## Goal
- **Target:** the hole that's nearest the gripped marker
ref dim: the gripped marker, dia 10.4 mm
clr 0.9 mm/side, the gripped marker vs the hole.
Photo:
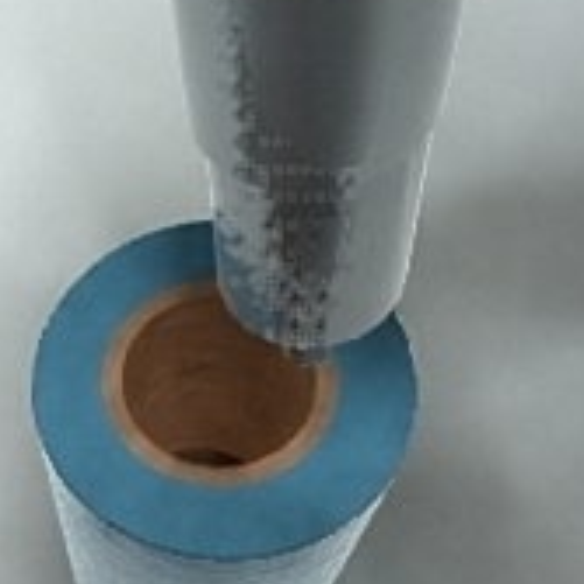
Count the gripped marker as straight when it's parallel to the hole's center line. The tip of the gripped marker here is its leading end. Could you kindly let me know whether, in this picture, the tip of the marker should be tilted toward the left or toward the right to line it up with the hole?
The tip should be tilted toward the left.

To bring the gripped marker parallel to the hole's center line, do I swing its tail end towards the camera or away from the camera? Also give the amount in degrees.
Towards, 1°

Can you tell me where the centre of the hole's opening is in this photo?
x=217, y=379

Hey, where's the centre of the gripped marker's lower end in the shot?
x=305, y=354

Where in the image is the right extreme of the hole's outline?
x=316, y=396

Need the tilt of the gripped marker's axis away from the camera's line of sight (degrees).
25°

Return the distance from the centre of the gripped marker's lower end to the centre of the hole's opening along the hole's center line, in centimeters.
0.6 cm

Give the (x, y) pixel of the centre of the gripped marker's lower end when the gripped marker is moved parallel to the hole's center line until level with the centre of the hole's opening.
x=296, y=388

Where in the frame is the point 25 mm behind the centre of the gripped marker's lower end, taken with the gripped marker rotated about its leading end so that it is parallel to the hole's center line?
x=370, y=125

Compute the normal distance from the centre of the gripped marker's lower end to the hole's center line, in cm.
0.5 cm
